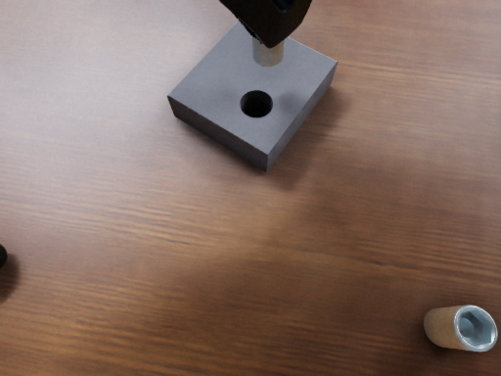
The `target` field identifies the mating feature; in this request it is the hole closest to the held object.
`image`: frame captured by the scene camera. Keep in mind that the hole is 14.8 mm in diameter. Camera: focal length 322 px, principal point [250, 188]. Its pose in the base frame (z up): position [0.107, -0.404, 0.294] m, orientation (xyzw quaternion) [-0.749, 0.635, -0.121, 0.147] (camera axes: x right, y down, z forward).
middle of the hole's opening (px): [256, 103]
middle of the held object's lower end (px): [268, 56]
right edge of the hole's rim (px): [273, 104]
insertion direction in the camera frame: [0.01, 0.37, 0.93]
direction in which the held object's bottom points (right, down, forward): [0.03, 0.44, 0.90]
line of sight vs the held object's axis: 48°
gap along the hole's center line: 16.4 mm
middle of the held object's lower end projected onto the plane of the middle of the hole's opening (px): [266, 83]
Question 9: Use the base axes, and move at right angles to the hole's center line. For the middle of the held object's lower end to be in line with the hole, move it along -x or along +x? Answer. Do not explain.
-x
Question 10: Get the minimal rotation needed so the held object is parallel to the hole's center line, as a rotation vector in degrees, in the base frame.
[2, -4, 0]
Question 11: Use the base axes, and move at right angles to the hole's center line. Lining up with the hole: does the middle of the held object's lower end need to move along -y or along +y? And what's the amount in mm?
+y, 2.8 mm
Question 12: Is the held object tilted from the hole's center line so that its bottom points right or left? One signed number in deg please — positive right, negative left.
2
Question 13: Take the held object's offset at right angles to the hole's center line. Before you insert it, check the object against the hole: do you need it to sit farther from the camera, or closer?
Closer
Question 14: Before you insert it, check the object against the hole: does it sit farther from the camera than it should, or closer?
Farther
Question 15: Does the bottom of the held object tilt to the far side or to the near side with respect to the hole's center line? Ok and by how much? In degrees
near side, 4°
